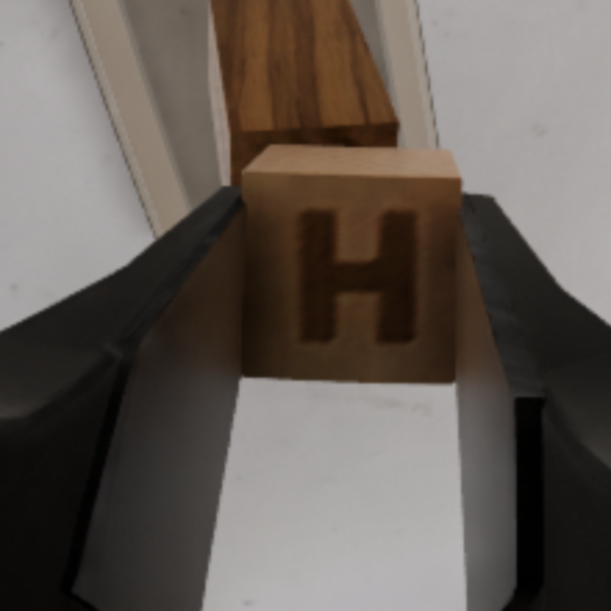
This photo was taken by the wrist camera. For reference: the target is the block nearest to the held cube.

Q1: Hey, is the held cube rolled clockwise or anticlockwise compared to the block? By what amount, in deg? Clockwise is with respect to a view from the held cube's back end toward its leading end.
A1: 0°

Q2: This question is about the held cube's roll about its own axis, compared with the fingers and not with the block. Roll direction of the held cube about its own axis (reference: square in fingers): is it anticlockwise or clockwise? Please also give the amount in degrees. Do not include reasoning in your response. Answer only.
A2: anticlockwise, 1°

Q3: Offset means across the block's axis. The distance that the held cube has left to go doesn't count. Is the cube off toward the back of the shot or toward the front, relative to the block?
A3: Toward the front

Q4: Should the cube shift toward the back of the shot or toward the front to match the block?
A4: Toward the back

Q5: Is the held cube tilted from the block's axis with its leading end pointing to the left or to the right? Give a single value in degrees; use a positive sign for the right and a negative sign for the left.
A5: +7

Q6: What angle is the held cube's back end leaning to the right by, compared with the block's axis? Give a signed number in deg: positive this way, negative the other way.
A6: -7

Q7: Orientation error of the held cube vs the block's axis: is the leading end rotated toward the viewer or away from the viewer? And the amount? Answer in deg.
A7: away, 31°

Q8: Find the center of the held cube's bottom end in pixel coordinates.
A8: (358, 236)

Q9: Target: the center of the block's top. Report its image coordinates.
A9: (313, 195)

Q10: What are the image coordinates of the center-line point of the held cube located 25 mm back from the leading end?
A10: (350, 273)

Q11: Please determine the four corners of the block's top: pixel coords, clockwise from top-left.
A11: (228, 131), (401, 121), (389, 251), (231, 263)

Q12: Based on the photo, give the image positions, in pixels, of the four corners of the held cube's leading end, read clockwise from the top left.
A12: (269, 143), (451, 149), (445, 324), (267, 318)

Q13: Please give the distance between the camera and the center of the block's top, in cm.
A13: 17.7 cm

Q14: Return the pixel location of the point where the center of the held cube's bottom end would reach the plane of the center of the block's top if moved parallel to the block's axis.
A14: (341, 181)

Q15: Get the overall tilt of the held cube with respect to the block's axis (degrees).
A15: 32°
